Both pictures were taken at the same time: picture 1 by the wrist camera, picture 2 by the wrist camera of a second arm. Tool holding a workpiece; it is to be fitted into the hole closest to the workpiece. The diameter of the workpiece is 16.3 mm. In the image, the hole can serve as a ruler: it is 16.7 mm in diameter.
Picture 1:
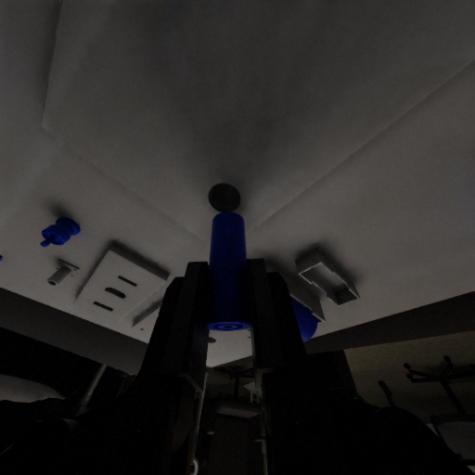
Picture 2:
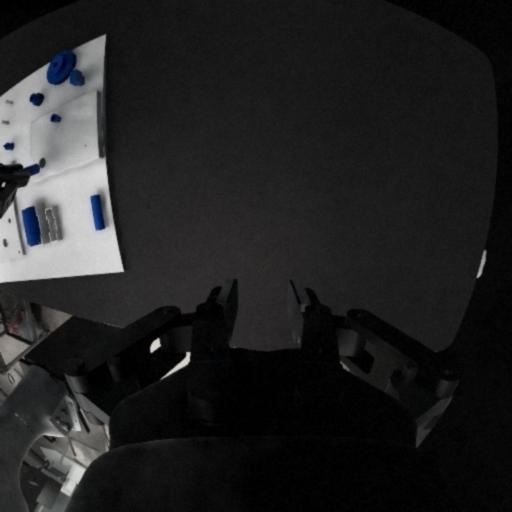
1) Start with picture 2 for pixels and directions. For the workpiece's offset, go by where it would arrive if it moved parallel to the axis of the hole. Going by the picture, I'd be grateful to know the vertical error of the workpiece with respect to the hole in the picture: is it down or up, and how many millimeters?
Down, 8.6 mm
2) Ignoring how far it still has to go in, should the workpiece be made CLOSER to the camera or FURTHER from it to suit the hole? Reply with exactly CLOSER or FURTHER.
CLOSER
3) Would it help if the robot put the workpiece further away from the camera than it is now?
No
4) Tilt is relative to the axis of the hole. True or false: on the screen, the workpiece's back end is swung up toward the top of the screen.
False
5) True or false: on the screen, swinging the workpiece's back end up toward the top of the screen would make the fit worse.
False
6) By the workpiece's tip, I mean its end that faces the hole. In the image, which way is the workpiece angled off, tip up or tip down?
Tip up
